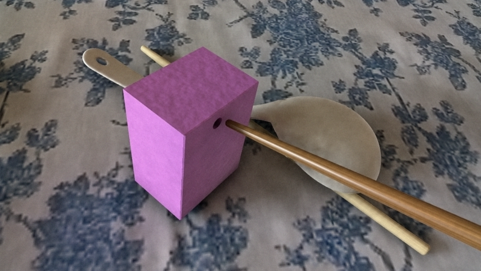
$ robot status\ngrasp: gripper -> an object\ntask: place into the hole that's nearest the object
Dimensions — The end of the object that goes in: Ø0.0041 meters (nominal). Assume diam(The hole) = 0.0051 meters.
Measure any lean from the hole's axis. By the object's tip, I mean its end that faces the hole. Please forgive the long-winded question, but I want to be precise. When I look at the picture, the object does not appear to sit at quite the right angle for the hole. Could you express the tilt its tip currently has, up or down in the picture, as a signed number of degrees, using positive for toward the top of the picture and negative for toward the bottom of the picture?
-8°
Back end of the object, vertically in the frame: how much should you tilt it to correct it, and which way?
8°, down
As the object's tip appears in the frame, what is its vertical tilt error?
Tip tilted down
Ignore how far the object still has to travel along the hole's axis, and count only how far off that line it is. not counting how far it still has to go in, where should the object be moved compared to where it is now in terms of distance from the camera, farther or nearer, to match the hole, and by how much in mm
nearer, 3.7 mm
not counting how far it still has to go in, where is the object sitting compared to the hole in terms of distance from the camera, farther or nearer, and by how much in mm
farther, 3.7 mm
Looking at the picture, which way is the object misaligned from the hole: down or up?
Up
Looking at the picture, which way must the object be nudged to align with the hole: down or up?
Down
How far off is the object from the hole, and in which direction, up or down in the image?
2.5 mm up
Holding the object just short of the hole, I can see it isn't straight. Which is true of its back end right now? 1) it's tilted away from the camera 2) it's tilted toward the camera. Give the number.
2
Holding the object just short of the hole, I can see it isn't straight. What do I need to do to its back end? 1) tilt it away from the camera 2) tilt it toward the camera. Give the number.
1
